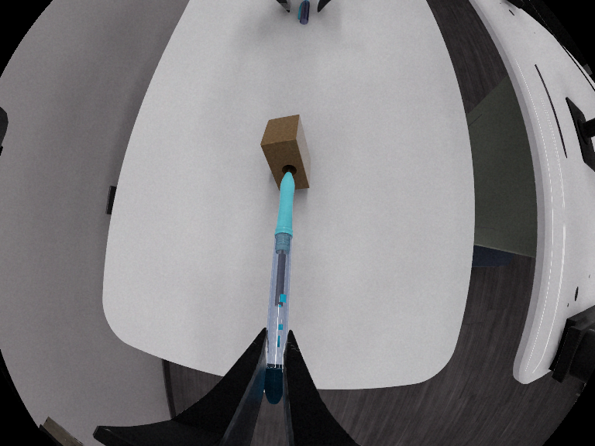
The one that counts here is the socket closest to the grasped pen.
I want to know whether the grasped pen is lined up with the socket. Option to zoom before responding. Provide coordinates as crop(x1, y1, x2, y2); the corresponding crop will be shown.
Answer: crop(240, 130, 340, 230)
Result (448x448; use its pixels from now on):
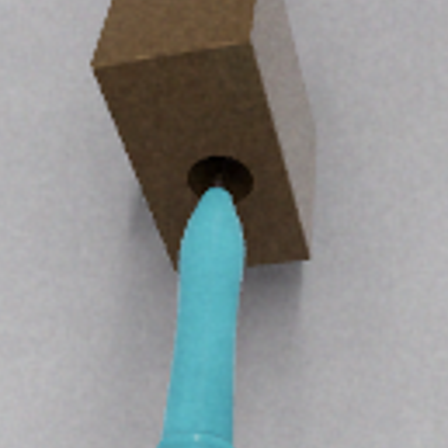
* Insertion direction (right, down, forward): [0.07, -0.81, 0.58]
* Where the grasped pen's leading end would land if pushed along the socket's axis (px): (224, 137)
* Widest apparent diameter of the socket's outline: 66 px
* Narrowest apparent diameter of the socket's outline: 49 px
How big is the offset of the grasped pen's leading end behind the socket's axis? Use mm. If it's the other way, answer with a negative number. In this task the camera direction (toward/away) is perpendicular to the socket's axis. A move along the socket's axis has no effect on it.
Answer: -10
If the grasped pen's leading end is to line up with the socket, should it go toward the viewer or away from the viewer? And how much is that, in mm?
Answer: Away, 10 mm
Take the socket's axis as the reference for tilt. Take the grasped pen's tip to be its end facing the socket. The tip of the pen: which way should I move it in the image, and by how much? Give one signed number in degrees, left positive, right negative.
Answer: -2°
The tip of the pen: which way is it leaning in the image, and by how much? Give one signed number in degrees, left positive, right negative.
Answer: 2°
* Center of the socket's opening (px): (220, 180)
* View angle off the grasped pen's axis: 43 deg
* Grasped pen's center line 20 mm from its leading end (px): (210, 269)
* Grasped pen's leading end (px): (218, 175)
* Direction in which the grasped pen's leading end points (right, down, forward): [0.03, -0.83, 0.55]
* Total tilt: 3 deg
